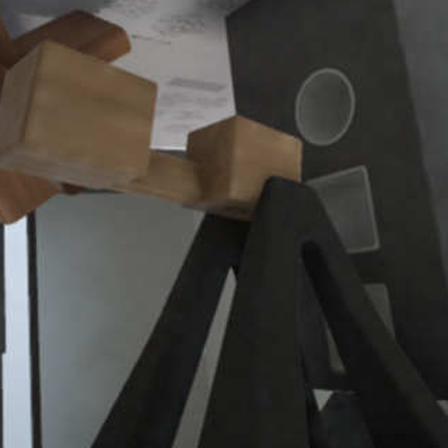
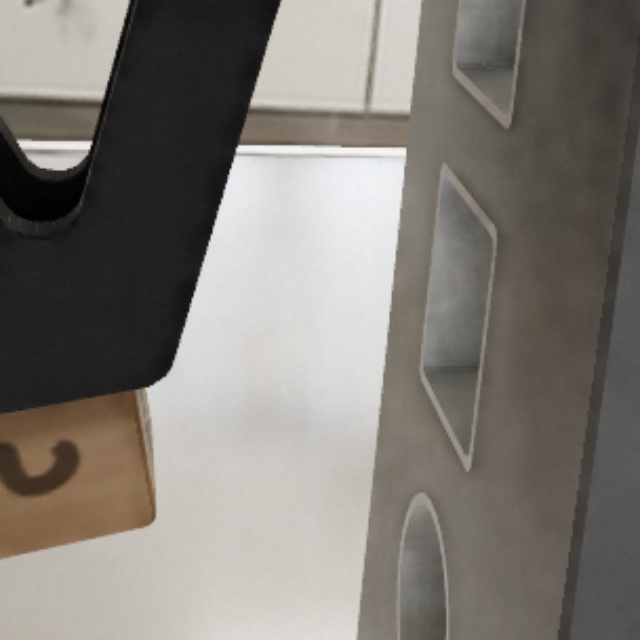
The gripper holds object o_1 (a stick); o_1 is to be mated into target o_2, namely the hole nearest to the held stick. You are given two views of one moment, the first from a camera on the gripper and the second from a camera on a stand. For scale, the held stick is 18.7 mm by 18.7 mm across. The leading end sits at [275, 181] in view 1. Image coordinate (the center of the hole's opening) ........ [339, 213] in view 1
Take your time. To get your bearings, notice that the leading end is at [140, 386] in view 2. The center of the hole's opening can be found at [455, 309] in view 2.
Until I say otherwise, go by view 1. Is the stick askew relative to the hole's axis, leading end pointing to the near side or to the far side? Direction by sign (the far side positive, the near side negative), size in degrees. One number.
-1
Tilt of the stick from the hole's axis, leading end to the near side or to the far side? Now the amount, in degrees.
near side, 1°
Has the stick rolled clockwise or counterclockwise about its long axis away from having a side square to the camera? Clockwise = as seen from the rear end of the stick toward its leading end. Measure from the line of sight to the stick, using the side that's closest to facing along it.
counterclockwise
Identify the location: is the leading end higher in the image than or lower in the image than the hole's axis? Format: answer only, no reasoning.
higher
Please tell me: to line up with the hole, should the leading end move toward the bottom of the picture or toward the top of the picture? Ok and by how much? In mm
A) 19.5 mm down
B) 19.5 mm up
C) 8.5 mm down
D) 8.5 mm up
C
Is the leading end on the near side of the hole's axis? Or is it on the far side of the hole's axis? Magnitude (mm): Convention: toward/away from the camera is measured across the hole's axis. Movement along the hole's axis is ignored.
near side, 1.0 mm
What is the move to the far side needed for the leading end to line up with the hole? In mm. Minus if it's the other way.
1.0
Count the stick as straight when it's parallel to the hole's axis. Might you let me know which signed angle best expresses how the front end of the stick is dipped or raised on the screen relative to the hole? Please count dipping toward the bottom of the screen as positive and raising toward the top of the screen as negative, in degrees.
+11°
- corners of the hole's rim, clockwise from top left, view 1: [307, 184], [363, 169], [376, 245], [317, 254]
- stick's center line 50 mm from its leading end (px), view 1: [81, 124]
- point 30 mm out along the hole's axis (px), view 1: [264, 216]
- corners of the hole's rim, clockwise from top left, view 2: [443, 172], [494, 239], [468, 461], [421, 369]
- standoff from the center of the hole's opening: 27.1 mm
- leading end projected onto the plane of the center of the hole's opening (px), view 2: [440, 378]
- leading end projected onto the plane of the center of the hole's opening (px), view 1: [342, 183]
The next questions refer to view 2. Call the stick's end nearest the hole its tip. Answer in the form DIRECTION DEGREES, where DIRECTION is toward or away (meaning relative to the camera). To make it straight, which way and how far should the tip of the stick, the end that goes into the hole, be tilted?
away 5
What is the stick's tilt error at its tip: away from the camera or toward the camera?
The tip is off by 5° toward the camera.
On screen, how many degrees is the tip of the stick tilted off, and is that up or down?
10°, up
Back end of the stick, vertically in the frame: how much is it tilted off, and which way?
10°, down
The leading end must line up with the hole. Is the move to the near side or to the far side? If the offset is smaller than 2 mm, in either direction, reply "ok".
near side
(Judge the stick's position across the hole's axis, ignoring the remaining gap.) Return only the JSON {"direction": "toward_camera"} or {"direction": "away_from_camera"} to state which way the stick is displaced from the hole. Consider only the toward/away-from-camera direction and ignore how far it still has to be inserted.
{"direction": "away_from_camera"}
